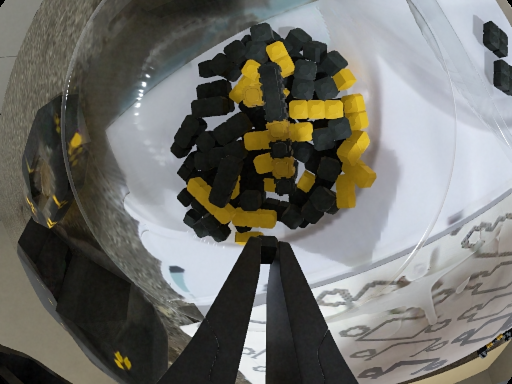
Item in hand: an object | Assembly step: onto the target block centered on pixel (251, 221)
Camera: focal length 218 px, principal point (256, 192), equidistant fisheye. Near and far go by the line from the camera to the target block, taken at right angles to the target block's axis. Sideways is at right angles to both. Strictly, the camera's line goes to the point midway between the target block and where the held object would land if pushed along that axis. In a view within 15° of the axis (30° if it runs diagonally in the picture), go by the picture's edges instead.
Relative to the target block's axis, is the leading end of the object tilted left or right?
Left
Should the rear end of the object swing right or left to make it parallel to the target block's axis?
Left
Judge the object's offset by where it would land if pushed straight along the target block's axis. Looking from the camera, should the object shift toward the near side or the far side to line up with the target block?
Far side
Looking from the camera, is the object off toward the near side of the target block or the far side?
Near side
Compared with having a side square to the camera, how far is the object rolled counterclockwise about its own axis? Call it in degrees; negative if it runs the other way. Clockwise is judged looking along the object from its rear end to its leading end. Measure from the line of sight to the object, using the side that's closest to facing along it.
-8
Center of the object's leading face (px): (265, 244)
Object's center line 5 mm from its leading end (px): (266, 252)
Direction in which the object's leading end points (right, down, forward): [0.01, -0.41, 0.91]
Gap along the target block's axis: 19 mm
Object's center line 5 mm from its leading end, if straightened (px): (262, 252)
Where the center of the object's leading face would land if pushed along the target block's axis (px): (274, 221)
